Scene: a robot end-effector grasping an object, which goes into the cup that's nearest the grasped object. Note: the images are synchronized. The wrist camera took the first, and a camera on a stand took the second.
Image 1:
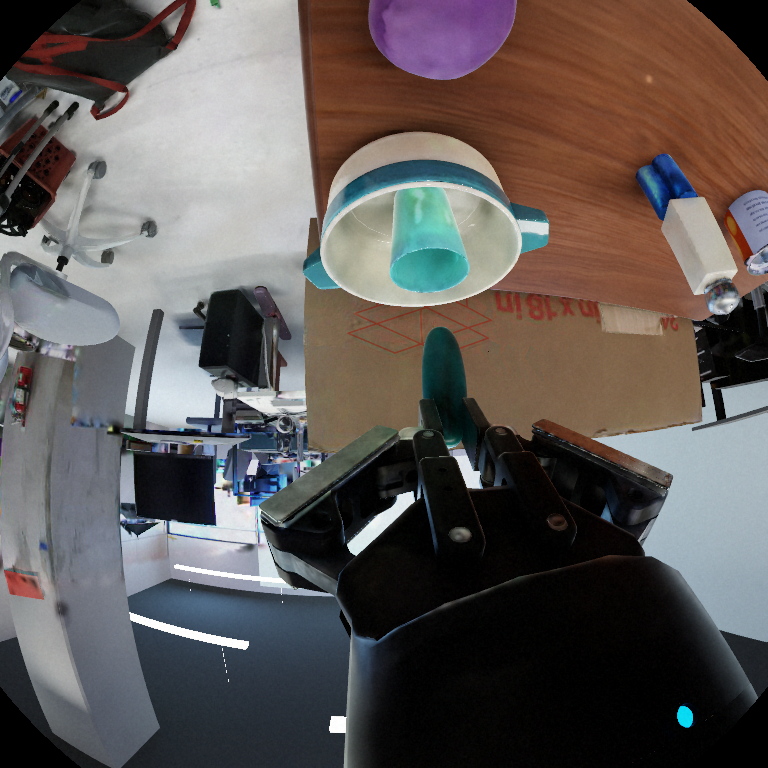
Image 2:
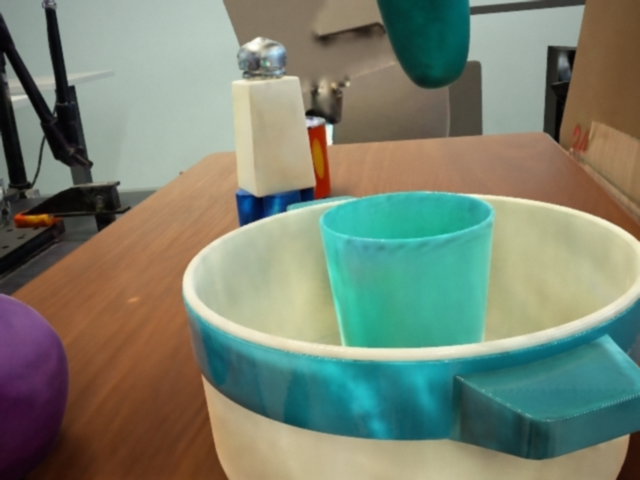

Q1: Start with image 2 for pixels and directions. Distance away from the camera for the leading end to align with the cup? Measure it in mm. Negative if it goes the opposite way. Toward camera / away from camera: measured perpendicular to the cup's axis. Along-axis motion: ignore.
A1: -5
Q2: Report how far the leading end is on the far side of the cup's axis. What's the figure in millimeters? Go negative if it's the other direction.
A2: 5
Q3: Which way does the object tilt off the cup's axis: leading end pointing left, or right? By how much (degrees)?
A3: 9° right
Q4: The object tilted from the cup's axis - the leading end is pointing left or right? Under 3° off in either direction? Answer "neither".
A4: right
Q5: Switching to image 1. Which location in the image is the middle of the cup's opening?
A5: (429,272)
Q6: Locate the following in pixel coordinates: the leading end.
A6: (439,329)
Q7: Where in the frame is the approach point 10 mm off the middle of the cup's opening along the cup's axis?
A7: (431,286)
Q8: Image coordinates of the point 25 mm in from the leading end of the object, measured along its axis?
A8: (442,367)
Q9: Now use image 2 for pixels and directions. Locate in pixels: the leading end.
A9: (440,87)
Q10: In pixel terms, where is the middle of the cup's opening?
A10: (405,213)
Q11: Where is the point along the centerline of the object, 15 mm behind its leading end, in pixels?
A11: (429,31)
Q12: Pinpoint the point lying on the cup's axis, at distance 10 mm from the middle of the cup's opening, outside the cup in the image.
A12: (403,178)
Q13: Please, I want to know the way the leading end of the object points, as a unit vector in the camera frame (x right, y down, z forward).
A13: [0.25, 0.91, 0.33]
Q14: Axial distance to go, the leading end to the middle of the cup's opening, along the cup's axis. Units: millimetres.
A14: 33 mm
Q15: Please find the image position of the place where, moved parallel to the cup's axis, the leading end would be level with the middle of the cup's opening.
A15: (444,206)
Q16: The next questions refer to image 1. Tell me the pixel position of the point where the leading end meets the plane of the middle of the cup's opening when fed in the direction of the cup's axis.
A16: (434,282)
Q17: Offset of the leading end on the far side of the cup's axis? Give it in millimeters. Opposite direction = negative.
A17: 12
